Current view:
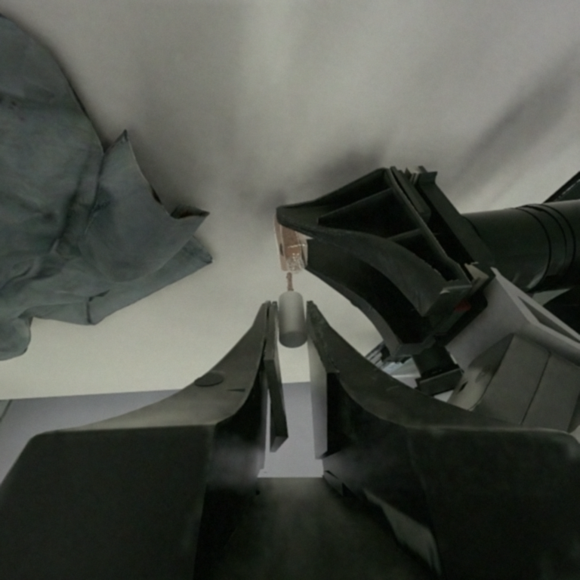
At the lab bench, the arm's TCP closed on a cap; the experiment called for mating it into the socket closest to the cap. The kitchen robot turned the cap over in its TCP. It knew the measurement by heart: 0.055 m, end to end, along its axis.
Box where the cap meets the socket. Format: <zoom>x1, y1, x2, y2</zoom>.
<zoom>230, 250, 330, 350</zoom>
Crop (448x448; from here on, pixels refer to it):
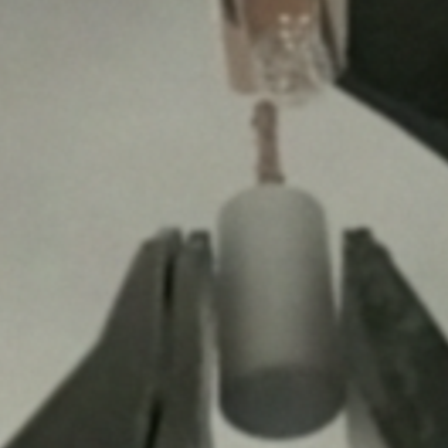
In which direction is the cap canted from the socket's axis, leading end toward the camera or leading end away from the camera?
away
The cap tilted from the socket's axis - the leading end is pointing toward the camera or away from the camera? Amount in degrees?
away, 10 degrees
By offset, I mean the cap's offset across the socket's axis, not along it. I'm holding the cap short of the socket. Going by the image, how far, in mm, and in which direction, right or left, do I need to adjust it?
5 mm, right
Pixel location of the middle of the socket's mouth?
(296, 90)
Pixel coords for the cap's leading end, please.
(264, 107)
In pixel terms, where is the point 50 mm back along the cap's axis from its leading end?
(279, 378)
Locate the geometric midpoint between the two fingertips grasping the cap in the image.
(274, 173)
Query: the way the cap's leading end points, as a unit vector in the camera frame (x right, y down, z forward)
[-0.04, -0.68, 0.74]
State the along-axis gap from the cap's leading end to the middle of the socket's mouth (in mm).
2 mm
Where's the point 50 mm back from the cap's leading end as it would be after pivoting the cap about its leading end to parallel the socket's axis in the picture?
(320, 413)
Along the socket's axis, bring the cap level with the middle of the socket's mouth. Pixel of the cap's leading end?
(261, 95)
